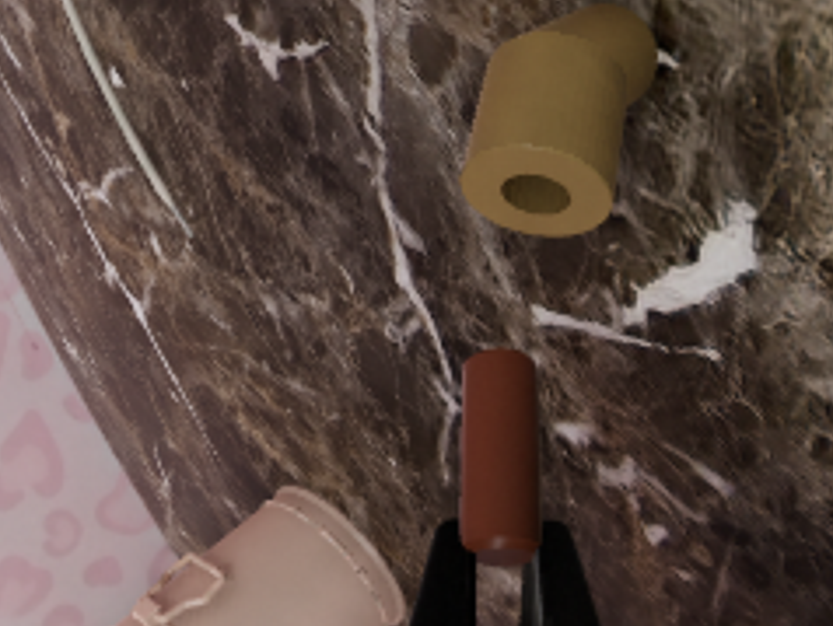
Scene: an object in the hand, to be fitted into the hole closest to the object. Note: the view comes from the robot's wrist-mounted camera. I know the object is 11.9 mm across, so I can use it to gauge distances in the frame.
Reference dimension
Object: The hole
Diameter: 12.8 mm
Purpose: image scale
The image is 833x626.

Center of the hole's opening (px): [535, 195]
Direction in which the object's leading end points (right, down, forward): [0.02, -0.88, 0.47]
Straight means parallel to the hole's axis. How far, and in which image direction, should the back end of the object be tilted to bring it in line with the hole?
11° to the left
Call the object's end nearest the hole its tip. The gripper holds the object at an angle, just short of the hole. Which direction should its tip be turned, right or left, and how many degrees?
Right, 11 degrees
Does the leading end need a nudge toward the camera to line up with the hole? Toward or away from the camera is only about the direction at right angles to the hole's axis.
No
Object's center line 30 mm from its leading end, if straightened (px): [462, 546]
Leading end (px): [499, 362]
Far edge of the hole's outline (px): [532, 213]
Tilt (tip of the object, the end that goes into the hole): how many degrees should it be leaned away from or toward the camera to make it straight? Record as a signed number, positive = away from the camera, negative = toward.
-8°
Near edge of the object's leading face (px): [502, 343]
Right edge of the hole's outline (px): [570, 202]
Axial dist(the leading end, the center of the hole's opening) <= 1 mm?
No
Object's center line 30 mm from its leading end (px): [501, 544]
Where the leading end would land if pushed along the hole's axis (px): [535, 182]
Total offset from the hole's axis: 4.1 mm
